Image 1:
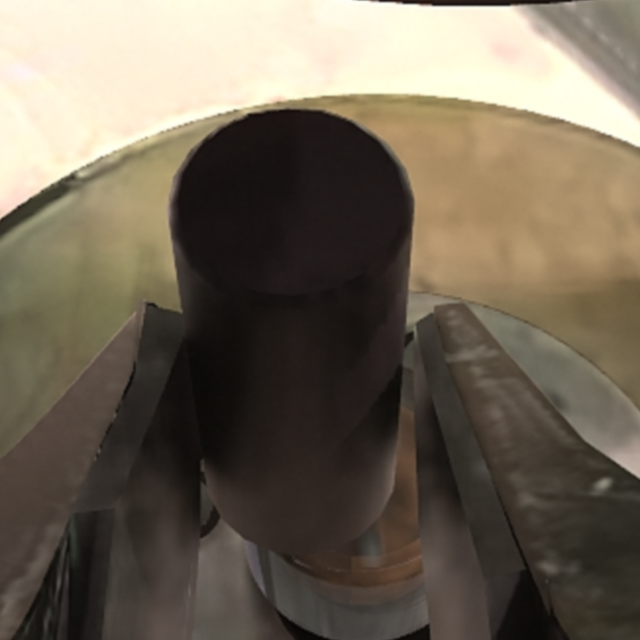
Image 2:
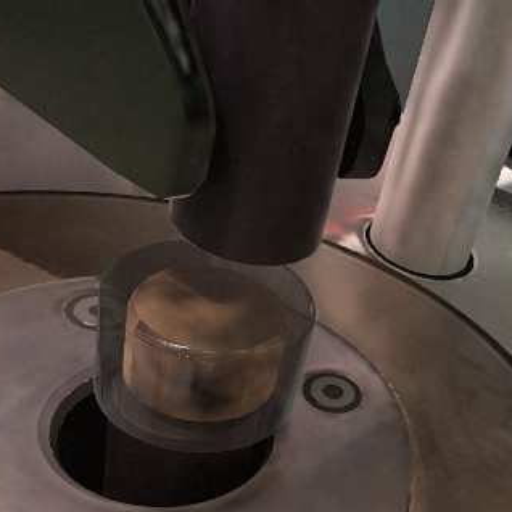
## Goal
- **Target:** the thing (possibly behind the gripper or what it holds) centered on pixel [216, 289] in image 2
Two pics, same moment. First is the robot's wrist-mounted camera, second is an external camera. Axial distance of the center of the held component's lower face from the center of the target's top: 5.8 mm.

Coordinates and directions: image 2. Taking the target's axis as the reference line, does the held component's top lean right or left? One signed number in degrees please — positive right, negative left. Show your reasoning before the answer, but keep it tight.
Bottom at [248, 227]
20 mm back along its center line: [274, 80]
If it were straight, that would be at [273, 80]
The difference has a component of 0.5 px right
At about 9.74 px/mm, that's 0.5 / 9.74 = 0.1 mm
Its top leans asin(0.1 / 20) = 0° that way
=> 0

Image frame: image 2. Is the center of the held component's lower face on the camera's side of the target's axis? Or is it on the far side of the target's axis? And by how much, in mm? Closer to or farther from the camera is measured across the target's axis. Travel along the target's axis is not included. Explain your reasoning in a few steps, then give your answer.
Image 2: bottom at [248, 227], target at [216, 289]
Image 1: bottom at [299, 468], target at [361, 462]
Let g be the gap along the axis, d the offset away from image 2's camera, and s the offset to the right in image 2
s ≈ 2.5 mm
In image 2 it looks 8.5 mm out along the axis: 0.8 g + 0.6 d - 0.01 s = 8.5
In image 1 it looks -0.8 mm out along the axis: 0.43 g - 0.73 d + 0.53 s = -0.8
Solving: g = 5.9 mm, d = 6.4 mm
=> 6.4 mm to the far side
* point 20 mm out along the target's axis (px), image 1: [365, 363]
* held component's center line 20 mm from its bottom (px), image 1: [296, 365]
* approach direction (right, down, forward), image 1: [0.04, 0.58, 0.82]
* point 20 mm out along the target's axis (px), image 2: [238, 145]
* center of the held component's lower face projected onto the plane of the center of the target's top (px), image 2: [241, 264]
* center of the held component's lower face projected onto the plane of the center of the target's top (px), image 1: [300, 494]

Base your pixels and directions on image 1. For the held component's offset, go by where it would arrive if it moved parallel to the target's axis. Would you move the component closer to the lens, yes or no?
No
